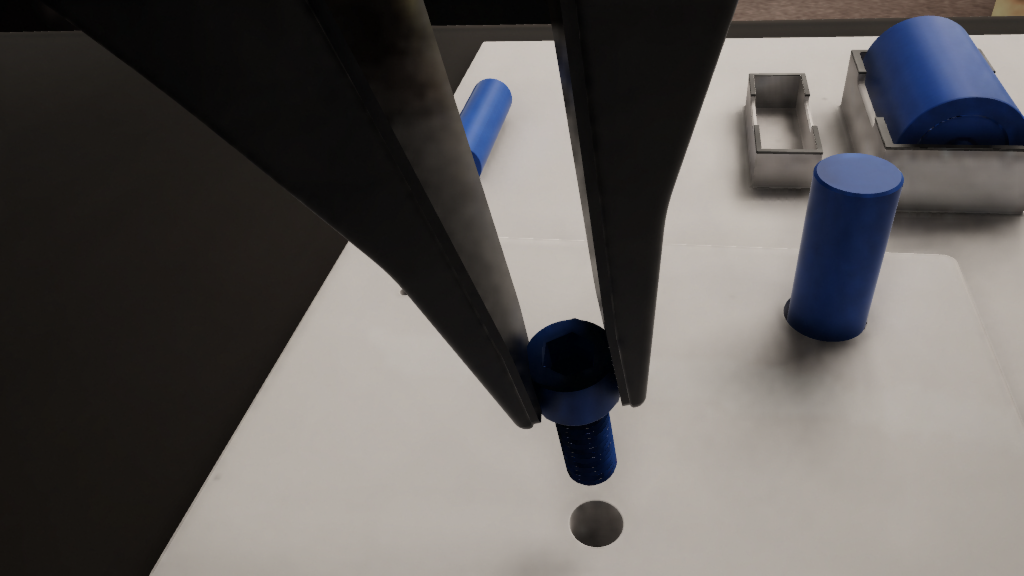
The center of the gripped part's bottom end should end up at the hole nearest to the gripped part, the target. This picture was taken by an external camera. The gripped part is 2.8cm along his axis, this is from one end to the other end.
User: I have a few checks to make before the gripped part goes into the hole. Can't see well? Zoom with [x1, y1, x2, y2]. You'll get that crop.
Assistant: [420, 266, 730, 576]
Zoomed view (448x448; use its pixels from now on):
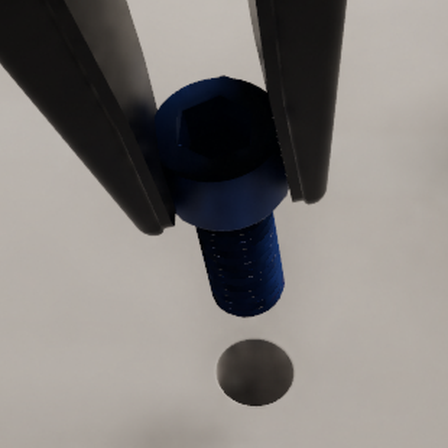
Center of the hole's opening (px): (254, 371)
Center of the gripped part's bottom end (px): (248, 287)
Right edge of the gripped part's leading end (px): (285, 284)
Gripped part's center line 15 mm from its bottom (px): (232, 209)
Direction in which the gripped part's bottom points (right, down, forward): [0.18, 0.69, 0.71]
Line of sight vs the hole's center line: 34 degrees
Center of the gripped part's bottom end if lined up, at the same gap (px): (251, 286)
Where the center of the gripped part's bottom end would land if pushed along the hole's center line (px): (251, 371)
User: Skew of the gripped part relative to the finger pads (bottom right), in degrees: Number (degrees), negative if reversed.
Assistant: -3
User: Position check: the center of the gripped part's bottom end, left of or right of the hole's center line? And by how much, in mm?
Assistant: 0 mm
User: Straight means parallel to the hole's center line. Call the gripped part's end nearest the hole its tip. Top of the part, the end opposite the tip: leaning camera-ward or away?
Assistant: Camera-ward
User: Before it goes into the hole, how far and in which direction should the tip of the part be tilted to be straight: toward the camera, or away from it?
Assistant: 7° toward the camera
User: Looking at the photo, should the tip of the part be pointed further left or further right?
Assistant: It should be pointed further left.
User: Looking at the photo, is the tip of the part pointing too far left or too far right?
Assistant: It's pointing too far right.
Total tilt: 9 degrees
